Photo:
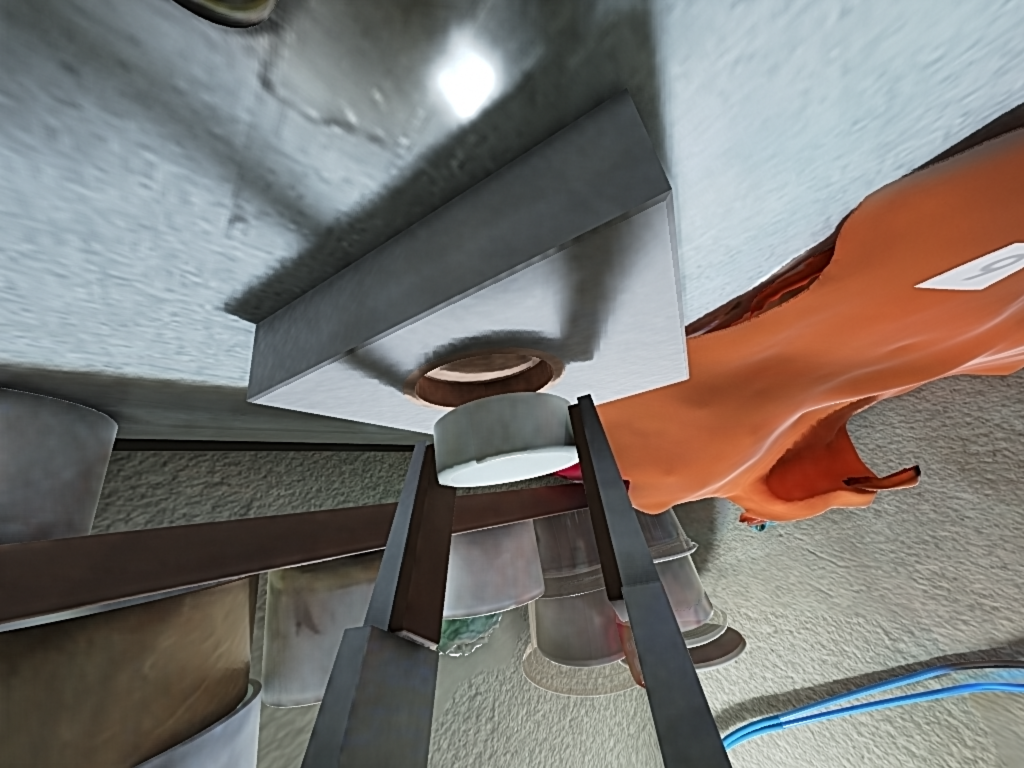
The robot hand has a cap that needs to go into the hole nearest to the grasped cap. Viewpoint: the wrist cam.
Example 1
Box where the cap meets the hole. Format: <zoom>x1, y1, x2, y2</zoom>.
<zoom>340, 250, 680, 590</zoom>
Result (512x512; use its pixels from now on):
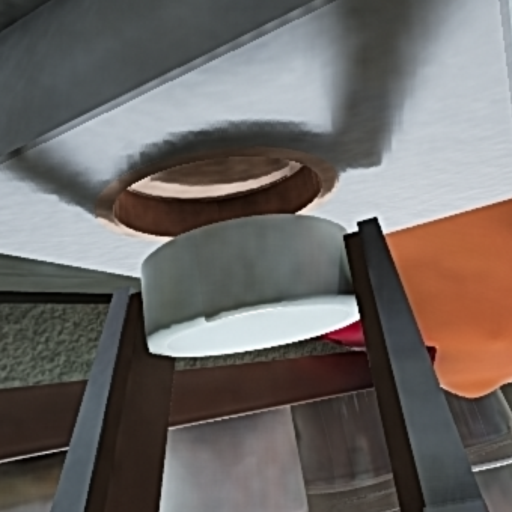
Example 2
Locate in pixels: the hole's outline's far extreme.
x=226, y=234
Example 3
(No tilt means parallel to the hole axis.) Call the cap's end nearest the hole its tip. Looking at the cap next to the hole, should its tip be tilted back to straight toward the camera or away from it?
Its tip should be tilted back toward the camera.
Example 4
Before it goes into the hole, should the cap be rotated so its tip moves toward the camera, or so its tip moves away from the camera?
It should be rotated so its tip moves toward the camera.
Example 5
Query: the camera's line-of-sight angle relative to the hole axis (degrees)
69 degrees
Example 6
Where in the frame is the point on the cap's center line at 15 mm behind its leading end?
x=258, y=329
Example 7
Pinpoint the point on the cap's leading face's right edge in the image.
x=347, y=237
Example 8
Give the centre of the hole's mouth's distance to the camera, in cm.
10.6 cm
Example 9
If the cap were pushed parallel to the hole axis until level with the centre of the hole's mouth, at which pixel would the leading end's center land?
x=237, y=201
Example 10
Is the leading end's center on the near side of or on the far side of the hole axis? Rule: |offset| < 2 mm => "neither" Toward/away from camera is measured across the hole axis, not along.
neither
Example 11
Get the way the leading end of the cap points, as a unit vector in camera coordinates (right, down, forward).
[-0.17, -0.90, 0.40]
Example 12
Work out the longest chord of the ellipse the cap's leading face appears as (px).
210 px
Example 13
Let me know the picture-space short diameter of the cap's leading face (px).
66 px
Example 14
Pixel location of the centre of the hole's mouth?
x=220, y=204
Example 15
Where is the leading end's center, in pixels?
x=246, y=254
